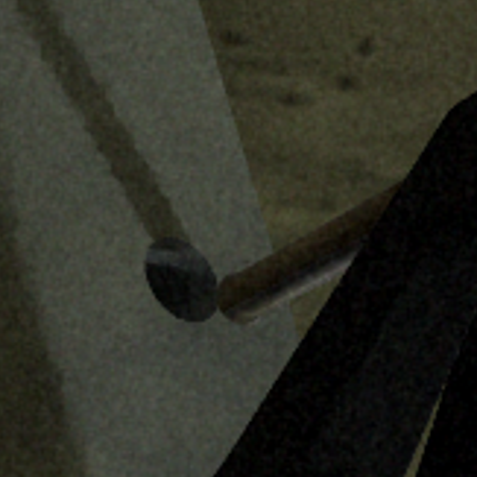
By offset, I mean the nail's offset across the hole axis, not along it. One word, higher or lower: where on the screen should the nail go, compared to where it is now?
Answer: higher
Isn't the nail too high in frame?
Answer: No
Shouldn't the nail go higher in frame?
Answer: Yes
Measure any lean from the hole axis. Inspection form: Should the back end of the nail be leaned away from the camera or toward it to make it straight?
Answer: The back end should be leaned 14° away from the camera.
